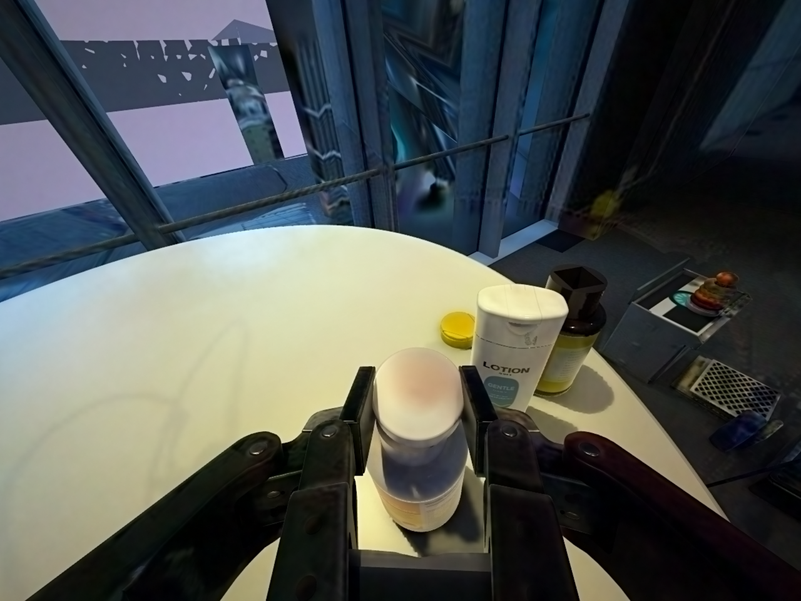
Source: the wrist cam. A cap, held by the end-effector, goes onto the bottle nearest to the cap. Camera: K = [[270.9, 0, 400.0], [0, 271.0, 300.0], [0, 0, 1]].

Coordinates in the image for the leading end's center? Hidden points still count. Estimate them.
[418, 398]

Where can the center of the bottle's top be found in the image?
[411, 414]

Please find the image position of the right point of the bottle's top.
[447, 410]

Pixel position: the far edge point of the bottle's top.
[408, 382]

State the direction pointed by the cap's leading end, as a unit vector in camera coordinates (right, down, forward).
[0.08, 0.63, 0.77]

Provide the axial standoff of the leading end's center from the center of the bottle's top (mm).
13.0 mm

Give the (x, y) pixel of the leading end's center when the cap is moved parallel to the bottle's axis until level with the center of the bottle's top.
[419, 413]

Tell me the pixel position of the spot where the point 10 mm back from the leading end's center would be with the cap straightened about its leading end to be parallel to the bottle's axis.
[416, 386]

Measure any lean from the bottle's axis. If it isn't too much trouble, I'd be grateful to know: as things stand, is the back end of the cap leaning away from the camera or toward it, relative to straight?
Toward

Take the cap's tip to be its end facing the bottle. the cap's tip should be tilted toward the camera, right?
yes

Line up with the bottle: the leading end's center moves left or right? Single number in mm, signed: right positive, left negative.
-3.7

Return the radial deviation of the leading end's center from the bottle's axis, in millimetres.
3.7 mm

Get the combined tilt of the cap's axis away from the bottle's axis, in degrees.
11°
